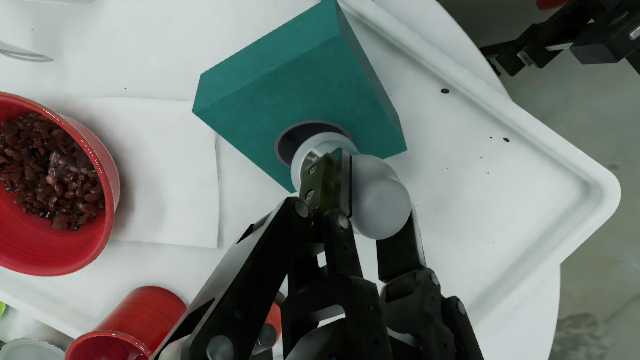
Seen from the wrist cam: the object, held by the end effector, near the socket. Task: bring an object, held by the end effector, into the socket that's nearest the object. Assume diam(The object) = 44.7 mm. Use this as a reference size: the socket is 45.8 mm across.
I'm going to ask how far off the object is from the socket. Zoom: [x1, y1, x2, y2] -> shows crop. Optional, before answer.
[180, 50, 450, 320]
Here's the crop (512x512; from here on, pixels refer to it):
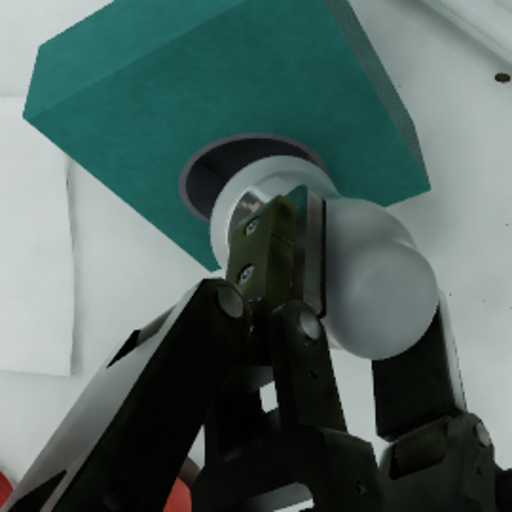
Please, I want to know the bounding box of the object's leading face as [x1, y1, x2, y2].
[209, 154, 338, 289]
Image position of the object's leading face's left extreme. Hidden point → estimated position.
(209, 236)
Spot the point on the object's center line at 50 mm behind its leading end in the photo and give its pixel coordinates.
(350, 278)
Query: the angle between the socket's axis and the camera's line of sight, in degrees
49 degrees
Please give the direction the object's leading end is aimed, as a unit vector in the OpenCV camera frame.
[-0.36, -0.30, 0.88]
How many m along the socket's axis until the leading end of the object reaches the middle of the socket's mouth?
0.0166 m
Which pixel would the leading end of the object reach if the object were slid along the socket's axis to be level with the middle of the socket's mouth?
(273, 185)
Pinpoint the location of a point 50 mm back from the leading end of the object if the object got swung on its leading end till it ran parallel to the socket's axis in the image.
(287, 367)
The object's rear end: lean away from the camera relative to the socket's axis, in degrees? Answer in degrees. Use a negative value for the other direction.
-34
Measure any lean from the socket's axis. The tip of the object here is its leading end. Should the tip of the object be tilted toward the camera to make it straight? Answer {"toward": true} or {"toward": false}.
{"toward": true}
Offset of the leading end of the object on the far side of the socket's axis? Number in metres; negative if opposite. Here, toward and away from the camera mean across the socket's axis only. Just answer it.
-0.0004
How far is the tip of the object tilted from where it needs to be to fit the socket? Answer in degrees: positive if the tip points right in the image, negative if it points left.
-20°
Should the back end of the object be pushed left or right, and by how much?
Left, 20°
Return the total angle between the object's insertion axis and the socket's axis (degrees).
39 degrees
